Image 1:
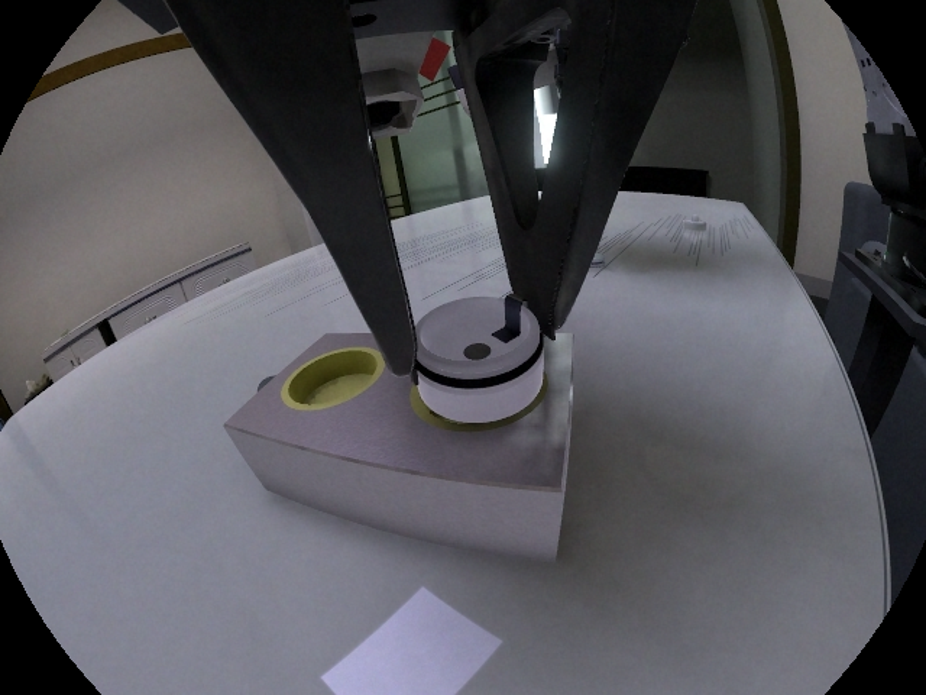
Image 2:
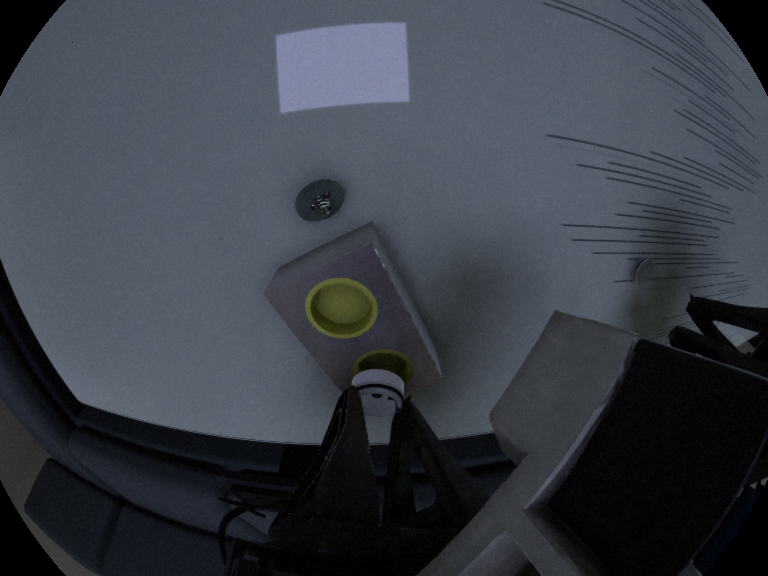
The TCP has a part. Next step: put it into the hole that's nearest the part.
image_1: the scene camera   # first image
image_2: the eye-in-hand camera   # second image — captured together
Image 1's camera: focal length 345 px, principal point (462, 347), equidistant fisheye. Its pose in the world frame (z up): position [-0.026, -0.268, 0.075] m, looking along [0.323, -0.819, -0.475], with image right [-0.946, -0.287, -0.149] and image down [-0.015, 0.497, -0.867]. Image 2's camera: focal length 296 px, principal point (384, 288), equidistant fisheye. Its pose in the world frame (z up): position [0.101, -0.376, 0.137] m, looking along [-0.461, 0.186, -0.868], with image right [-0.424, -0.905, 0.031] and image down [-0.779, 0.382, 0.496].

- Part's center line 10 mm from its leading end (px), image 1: (476, 339)
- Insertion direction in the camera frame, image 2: [-0.03, -0.50, 0.87]
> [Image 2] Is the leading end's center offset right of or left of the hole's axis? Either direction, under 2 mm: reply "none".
Left
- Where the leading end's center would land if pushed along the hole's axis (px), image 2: (377, 377)
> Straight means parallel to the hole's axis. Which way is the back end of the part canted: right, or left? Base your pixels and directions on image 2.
It's canted left.
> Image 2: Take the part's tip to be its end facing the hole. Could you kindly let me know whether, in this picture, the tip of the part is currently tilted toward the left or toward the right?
The tip is tilted toward the right.
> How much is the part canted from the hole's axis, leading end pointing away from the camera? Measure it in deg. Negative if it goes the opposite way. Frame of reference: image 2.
-7
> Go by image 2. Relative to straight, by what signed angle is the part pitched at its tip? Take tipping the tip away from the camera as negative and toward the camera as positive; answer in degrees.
+7°
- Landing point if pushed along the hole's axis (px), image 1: (482, 395)
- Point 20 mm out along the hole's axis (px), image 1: (465, 305)
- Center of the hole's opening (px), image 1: (478, 384)
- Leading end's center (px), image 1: (480, 377)
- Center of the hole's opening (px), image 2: (383, 372)
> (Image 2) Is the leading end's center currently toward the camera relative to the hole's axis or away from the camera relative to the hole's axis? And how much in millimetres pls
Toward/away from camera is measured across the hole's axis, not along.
Away, 3.8 mm
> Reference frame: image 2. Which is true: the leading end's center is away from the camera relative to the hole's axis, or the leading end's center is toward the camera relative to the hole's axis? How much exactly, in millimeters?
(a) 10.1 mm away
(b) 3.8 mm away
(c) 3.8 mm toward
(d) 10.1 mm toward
b
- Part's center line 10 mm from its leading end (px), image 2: (376, 400)
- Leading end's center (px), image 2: (377, 384)
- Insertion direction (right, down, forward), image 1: [0.15, 0.87, 0.47]
